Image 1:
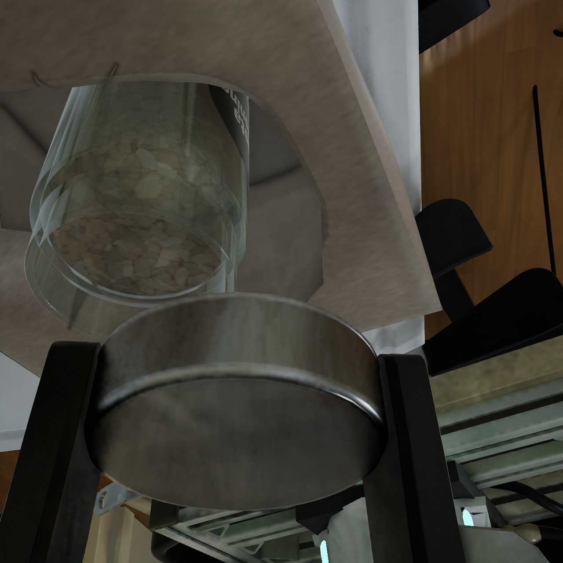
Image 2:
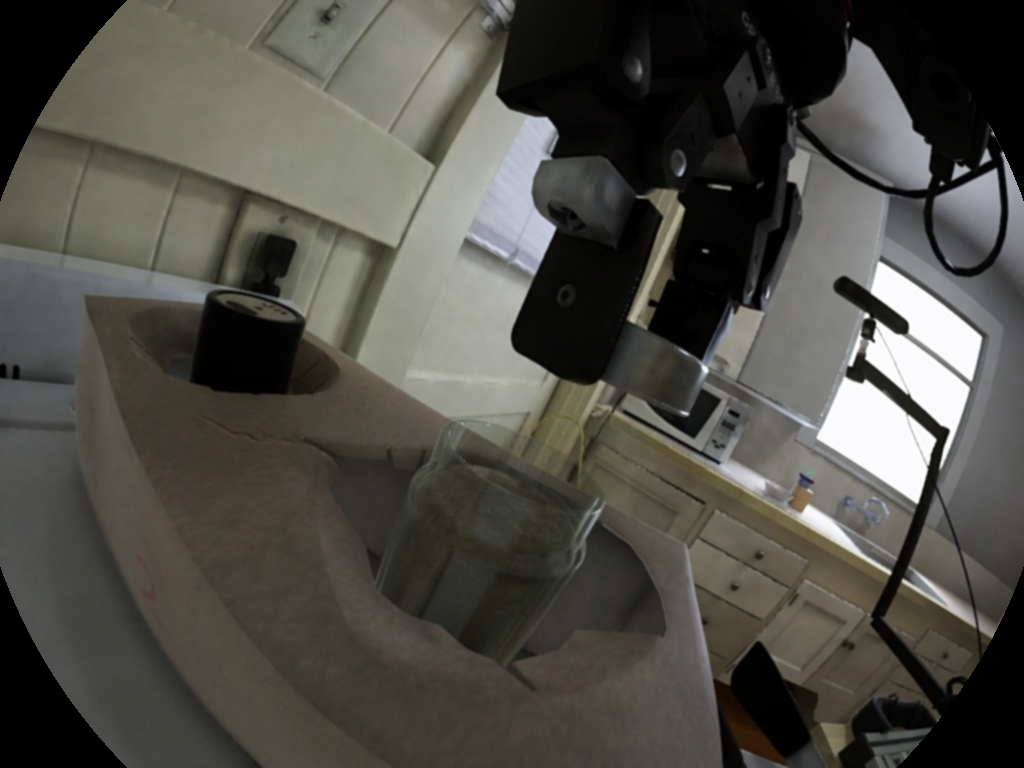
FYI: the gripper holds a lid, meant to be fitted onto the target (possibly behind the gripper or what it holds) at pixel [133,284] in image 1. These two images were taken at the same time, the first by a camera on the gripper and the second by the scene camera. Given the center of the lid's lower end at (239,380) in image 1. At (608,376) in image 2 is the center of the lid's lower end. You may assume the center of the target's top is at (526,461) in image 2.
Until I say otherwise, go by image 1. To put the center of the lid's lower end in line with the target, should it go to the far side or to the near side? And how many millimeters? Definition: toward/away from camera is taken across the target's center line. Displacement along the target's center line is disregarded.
5 mm to the far side

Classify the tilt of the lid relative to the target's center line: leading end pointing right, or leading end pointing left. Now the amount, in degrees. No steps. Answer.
0.7° right

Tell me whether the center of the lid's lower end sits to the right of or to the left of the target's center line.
right

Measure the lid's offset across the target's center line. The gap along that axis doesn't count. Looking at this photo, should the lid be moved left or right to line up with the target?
It should be moved left.

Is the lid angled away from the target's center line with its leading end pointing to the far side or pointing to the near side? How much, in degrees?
0.9° to the near side
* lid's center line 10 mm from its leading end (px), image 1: (237,437)
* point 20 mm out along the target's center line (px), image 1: (117,374)
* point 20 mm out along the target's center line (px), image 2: (566,377)
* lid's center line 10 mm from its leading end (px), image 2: (625,340)
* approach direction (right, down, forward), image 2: [-0.40, 0.90, 0.17]
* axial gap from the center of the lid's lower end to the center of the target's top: 23 mm
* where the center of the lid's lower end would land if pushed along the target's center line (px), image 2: (569,456)
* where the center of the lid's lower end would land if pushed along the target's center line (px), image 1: (241,275)

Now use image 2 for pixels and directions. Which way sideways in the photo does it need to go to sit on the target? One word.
left

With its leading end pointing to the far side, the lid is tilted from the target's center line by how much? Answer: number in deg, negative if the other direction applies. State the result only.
+1.1

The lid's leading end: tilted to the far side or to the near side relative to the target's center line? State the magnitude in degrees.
1.1° to the far side
